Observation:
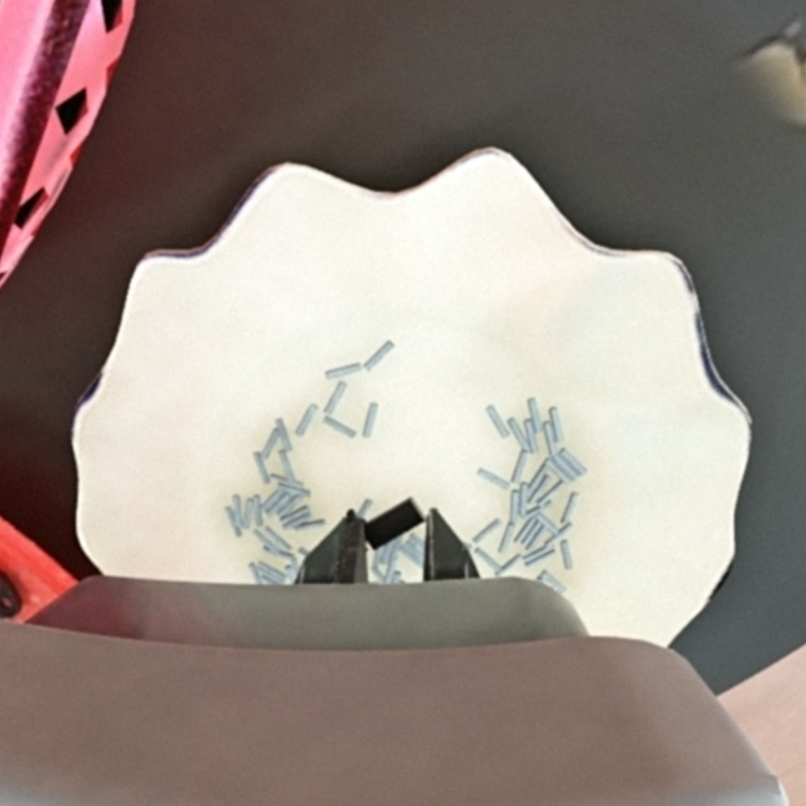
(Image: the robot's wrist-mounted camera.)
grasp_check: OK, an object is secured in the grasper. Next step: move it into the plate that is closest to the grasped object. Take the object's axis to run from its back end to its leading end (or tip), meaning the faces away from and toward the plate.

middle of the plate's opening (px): (402, 534)
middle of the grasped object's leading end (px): (393, 520)
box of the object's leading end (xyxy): [360, 494, 426, 546]
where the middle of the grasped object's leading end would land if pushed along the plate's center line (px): (396, 498)

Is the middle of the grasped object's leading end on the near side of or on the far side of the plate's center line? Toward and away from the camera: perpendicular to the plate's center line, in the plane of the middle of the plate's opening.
near side

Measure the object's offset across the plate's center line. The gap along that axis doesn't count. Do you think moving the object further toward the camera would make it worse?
Yes

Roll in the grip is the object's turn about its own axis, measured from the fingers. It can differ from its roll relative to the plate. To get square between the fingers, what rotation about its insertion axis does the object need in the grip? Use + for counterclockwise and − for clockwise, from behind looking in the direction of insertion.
-29°

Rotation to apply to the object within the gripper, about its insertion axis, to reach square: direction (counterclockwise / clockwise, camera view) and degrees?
clockwise, 29°

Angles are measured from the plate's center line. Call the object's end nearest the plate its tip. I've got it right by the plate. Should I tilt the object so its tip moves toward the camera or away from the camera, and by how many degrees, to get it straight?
Tip toward the camera, 7°
